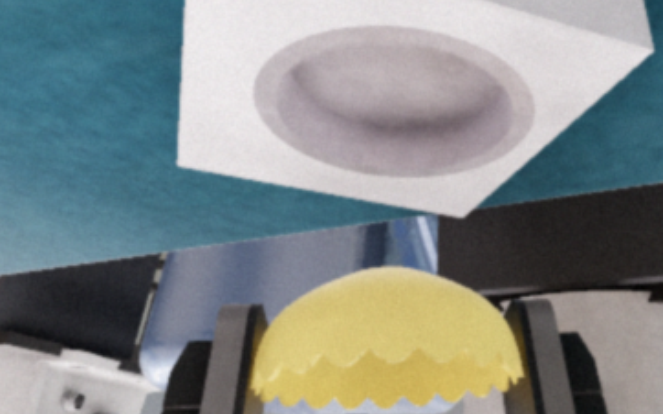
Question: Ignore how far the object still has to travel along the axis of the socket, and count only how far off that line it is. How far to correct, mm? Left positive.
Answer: 1 mm

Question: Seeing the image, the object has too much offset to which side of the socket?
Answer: The right

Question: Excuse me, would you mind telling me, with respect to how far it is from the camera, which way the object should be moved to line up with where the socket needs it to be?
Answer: Nearer the camera

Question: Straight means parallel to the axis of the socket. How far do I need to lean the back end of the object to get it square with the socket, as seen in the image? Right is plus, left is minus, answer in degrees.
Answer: -6°

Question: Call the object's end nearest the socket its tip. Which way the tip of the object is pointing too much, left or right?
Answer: It points too much to the left.

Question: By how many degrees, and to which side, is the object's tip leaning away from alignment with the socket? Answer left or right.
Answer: 6 degrees, left
